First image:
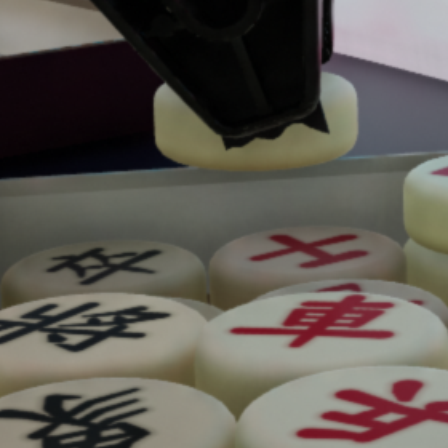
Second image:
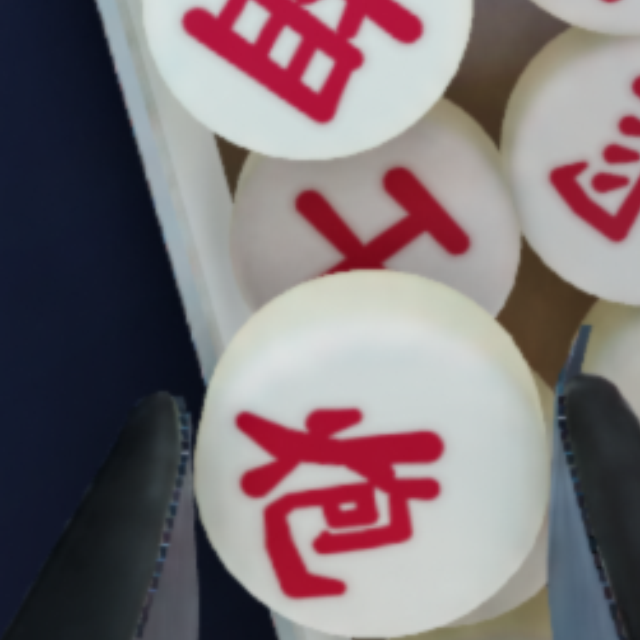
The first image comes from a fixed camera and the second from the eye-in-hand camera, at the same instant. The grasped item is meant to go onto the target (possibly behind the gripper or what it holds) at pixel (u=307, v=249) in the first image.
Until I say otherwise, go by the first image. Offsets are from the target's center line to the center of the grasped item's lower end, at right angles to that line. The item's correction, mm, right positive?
6.1 mm
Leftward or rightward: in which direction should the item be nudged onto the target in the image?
Rightward
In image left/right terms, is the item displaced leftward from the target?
Yes
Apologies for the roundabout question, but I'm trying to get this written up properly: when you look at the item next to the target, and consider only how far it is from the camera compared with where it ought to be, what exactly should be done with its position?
Move it closer to the camera
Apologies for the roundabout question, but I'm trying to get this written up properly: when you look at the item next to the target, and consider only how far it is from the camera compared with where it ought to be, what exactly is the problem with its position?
It's too far from the camera
